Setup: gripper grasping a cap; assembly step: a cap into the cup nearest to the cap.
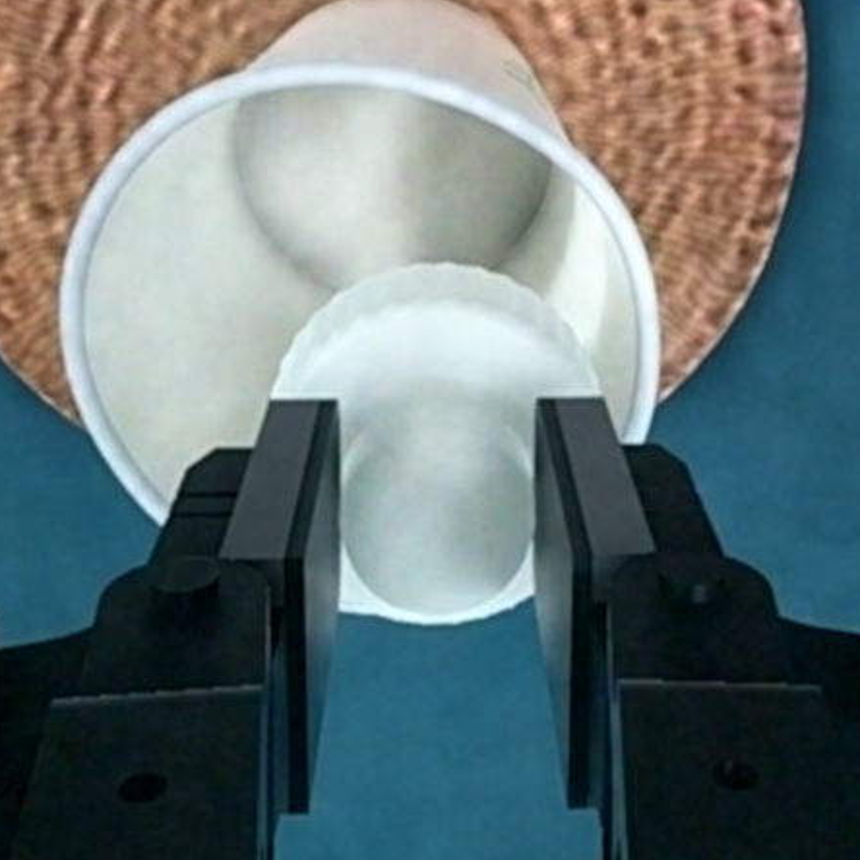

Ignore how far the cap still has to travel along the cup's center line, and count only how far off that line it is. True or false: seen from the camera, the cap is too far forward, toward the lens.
False
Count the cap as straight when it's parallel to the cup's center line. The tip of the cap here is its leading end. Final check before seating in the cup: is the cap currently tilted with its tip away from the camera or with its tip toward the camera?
It is tilted with its tip 7° away from the camera.
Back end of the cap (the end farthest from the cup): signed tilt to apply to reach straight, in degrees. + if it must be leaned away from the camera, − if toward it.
7°
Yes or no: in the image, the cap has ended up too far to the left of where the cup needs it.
No
